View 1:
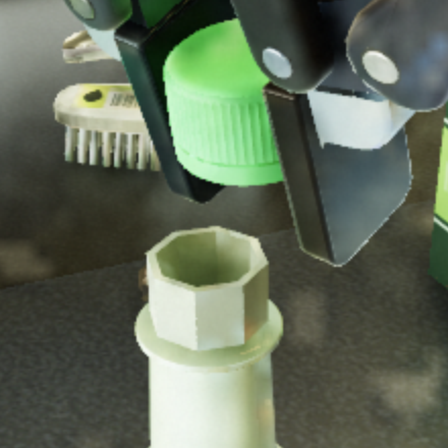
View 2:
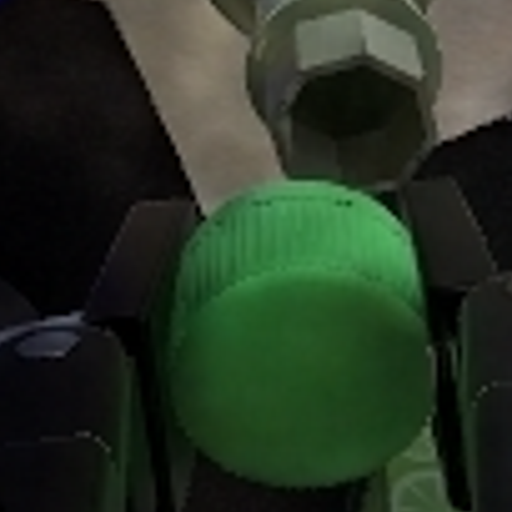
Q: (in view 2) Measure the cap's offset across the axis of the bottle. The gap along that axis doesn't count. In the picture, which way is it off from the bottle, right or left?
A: left
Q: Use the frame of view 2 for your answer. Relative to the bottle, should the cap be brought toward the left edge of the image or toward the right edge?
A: It should be brought toward the right edge.
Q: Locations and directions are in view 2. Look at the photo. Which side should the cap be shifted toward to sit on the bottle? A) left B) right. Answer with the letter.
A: B
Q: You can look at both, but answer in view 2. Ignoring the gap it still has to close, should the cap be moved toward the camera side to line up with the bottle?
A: Yes
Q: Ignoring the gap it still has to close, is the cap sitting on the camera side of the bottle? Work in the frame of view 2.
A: No
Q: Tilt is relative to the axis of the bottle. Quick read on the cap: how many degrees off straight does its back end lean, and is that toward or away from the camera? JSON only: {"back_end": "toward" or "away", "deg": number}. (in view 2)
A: {"back_end": "toward", "deg": 7}
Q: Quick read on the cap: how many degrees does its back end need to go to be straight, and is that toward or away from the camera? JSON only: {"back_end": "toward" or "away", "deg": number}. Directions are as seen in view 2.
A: {"back_end": "away", "deg": 7}
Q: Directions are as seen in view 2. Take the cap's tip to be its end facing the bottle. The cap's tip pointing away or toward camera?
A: away
